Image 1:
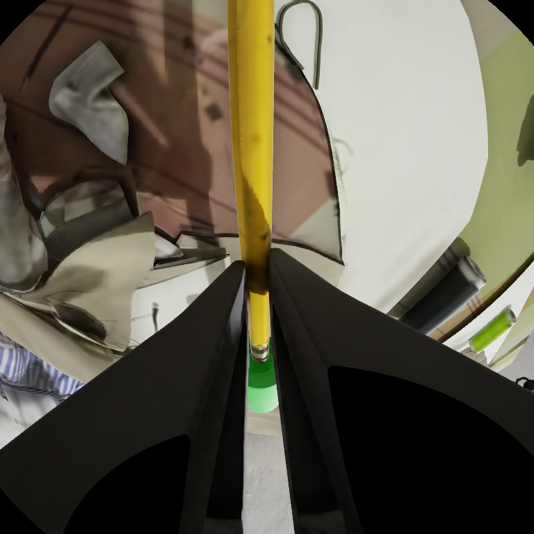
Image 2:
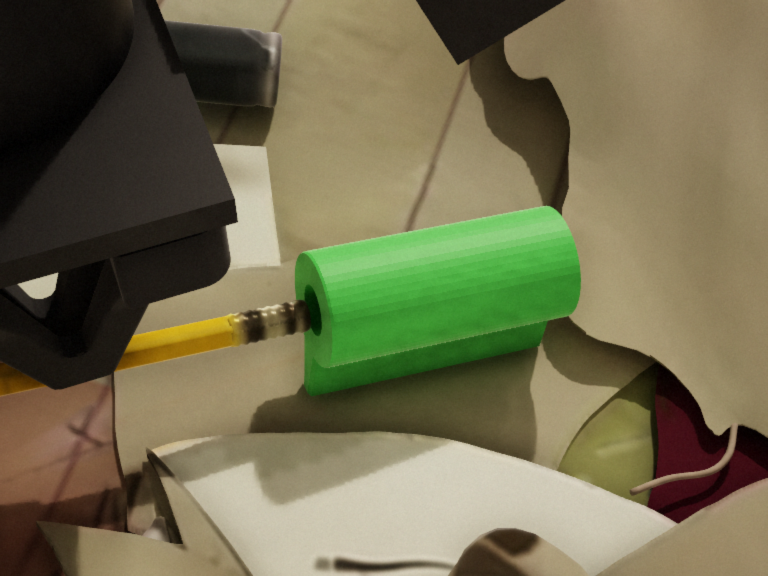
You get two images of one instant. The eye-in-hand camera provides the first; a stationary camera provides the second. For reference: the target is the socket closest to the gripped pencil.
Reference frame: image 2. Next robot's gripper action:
It's lined up and straight, so push it straight in.

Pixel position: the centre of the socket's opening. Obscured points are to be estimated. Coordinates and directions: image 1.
[260, 360]

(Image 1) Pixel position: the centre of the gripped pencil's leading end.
[260, 356]

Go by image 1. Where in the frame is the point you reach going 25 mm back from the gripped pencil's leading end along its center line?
[258, 329]

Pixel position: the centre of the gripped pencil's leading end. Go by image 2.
[306, 314]

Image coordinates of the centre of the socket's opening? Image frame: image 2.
[312, 310]

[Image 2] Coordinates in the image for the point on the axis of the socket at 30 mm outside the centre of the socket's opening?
[188, 335]

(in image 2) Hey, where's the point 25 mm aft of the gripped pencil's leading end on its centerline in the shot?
[203, 336]

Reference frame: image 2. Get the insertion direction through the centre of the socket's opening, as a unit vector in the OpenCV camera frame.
[0.93, -0.19, 0.31]

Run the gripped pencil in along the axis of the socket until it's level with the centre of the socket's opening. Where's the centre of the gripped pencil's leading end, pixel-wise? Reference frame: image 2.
[312, 313]

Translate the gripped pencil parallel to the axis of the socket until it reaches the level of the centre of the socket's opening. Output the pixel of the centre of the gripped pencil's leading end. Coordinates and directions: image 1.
[260, 357]
